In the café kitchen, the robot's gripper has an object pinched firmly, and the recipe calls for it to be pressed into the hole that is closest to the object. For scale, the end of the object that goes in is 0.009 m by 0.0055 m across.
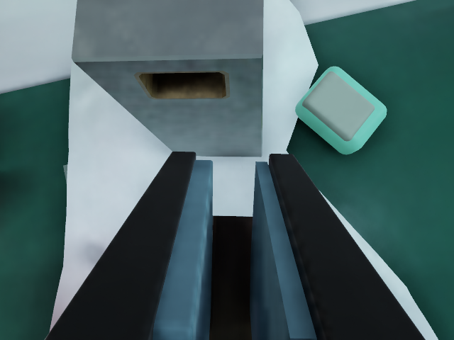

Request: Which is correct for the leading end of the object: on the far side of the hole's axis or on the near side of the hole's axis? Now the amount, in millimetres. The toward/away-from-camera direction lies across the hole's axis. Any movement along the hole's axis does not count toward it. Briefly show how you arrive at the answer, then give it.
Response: Leading end at (232, 216), hole at (185, 86)
Gap along the axis ≈ 21.2 mm
Pushed straight in, it lands at (234, 113)
Its miss has a component of 24.7 px to the far side
Scale that way ≈ 1.84 px/mm
Offset = 24.7 / 1.84 = 13.4 mm
Final answer: Far side, 13.4 mm
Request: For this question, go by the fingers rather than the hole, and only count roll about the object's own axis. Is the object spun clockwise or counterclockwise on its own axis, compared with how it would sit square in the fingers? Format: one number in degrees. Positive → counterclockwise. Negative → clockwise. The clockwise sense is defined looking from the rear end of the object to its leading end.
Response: -12
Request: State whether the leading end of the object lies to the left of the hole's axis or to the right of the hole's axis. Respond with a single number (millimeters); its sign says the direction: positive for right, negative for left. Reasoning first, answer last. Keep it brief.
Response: Leading end at (232, 216), hole at (185, 86)
Gap along the axis ≈ 21.2 mm
Pushed straight in, it lands at (234, 113)
Its miss has a component of 49.9 px right
Scale that way ≈ 5.31 px/mm
Offset = 49.9 / 5.31 = 9.4 mm
Final answer: 9.4
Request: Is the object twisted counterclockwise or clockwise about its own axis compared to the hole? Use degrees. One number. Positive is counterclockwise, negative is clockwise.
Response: -17
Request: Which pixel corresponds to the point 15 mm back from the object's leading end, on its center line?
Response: (231, 295)
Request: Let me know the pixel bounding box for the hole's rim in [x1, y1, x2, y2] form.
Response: [132, 72, 229, 98]
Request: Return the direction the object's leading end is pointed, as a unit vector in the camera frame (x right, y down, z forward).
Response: [0.02, -0.99, 0.16]
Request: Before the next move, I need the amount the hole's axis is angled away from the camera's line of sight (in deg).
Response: 68°
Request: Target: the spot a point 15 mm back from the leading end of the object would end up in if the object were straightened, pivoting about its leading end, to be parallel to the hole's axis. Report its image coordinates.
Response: (230, 295)
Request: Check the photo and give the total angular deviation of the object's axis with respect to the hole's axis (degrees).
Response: 0°
